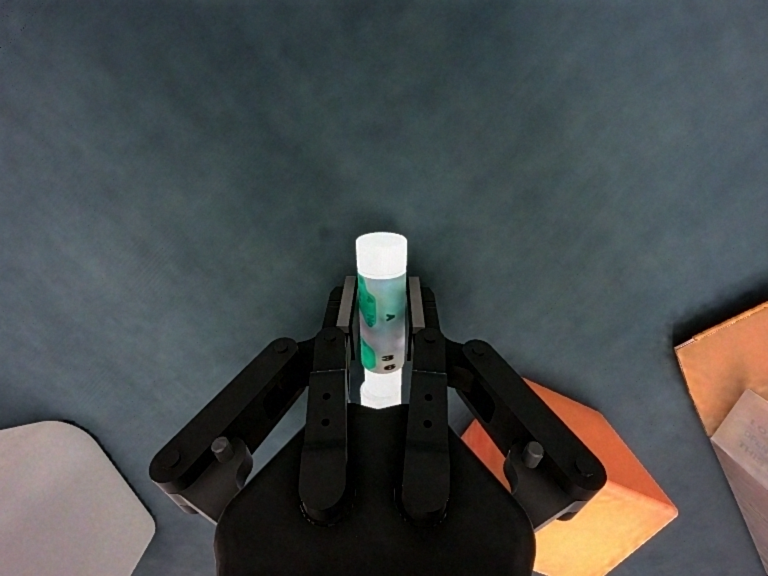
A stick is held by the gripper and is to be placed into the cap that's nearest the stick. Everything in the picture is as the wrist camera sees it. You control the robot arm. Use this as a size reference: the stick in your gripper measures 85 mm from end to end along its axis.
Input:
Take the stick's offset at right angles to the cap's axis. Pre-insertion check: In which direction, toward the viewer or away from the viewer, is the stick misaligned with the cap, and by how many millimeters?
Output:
Toward the viewer, 5 mm
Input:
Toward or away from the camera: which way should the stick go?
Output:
Away from the camera
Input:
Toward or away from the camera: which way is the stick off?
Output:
Toward the camera
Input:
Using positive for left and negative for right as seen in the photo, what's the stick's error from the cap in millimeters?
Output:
-2 mm
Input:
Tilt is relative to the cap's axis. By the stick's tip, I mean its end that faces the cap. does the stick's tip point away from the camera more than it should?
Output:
yes
